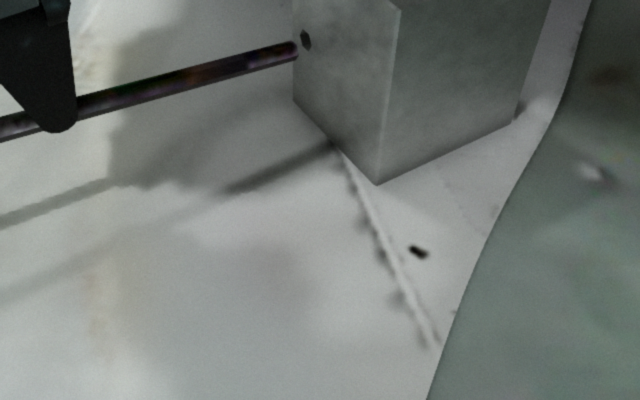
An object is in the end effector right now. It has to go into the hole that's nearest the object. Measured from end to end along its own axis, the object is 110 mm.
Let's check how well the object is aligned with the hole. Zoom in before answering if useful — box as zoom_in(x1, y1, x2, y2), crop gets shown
zoom_in(210, 0, 360, 150)
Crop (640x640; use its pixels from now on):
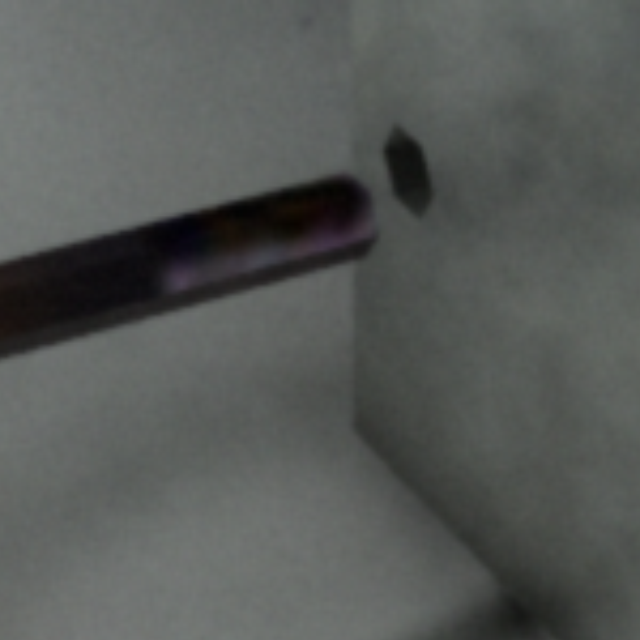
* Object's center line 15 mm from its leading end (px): (151,270)
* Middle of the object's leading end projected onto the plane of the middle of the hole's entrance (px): (410,196)
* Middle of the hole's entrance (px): (408,172)
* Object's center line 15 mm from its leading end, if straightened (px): (151,284)

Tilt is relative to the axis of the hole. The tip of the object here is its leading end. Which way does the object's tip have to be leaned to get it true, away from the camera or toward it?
Toward

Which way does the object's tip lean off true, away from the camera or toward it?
Away
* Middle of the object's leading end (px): (357,214)

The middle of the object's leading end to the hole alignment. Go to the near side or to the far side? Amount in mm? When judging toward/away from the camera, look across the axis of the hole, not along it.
0.7 mm to the near side
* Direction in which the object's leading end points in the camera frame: [0.83, -0.34, 0.44]
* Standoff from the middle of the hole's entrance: 4.1 mm
